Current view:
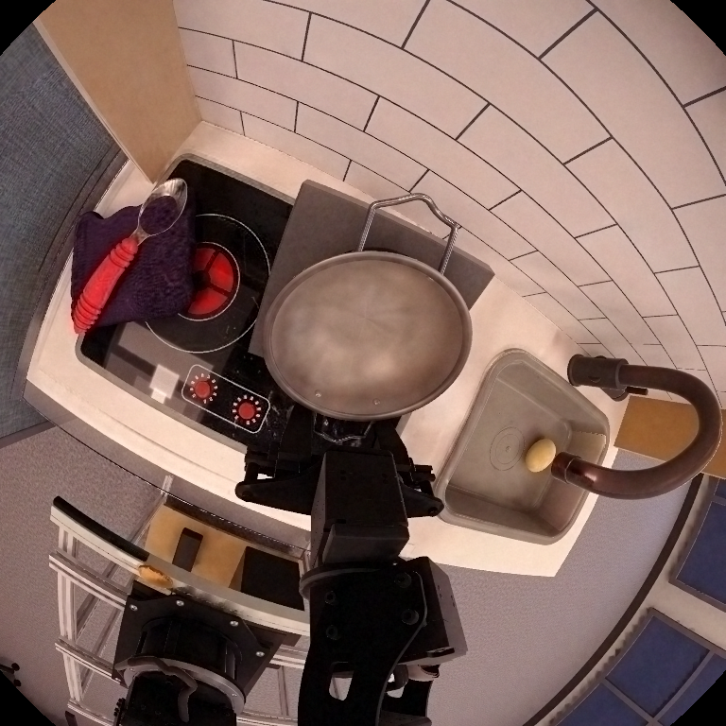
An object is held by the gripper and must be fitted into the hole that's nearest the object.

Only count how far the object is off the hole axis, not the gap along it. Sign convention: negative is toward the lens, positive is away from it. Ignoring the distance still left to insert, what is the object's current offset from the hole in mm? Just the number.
-6
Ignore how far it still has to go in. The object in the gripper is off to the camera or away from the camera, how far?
To the camera, 6 mm.
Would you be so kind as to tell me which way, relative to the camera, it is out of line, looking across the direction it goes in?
Toward the camera
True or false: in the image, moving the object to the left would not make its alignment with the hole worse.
False
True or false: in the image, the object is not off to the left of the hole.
False
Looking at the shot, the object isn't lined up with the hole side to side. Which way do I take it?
Right
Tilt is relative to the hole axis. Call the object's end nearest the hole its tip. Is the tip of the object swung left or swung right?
It's swung left.
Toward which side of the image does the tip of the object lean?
Left
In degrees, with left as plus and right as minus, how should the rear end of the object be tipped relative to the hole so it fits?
+4.9°
